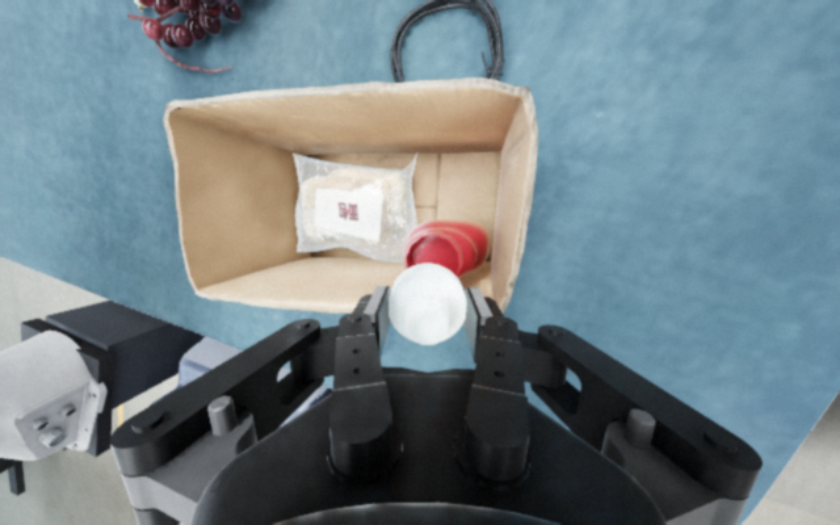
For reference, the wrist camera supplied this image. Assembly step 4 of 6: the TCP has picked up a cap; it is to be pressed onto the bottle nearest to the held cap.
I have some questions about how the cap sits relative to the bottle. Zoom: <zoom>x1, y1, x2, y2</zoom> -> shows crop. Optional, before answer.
<zoom>320, 190, 490, 360</zoom>
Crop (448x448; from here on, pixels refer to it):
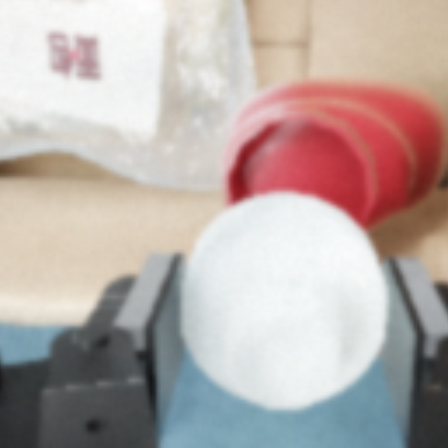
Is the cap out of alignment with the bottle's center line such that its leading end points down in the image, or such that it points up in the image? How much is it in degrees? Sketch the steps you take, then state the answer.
Leading end at x=283, y=285
30 mm back along its center line: x=283, y=348
If it were straight, that would be at x=252, y=336
The difference has a component of 11.1 px down in the image
At about 5.35 px/mm, that's 11.1 / 5.35 = 2.1 mm
Its back end leans asin(2.1 / 30) = 4° that way, so its leading end points up in the image
Answer: Up, 4°
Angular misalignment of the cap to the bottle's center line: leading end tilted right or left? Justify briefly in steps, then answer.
Leading end at x=283, y=285
30 mm back along its center line: x=283, y=348
If it were straight, that would be at x=252, y=336
The difference has a component of 31.2 px right
At about 5.56 px/mm, that's 31.2 / 5.56 = 5.6 mm
Its back end leans asin(5.6 / 30) = 11° that way, so its leading end points left
Answer: Left
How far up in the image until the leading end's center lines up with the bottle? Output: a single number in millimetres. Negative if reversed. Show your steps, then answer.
Leading end at x=283, y=285, bottle at x=296, y=190
Gap along the axis ≈ 15.9 mm
Pushed straight on, it lands at x=296, y=265
Its miss has a component of 74.9 px down in the image
Scale that way ≈ 4.19 px/mm
Offset = 74.9 / 4.19 = 17.9 mm
Answer: 17.9
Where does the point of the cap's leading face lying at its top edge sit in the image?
x=284, y=191
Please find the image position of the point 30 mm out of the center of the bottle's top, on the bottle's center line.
x=270, y=218
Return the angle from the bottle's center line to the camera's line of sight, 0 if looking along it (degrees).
14°
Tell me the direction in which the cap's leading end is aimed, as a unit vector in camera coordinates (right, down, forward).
[0.02, -0.25, 0.97]
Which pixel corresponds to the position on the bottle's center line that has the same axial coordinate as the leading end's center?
x=284, y=203
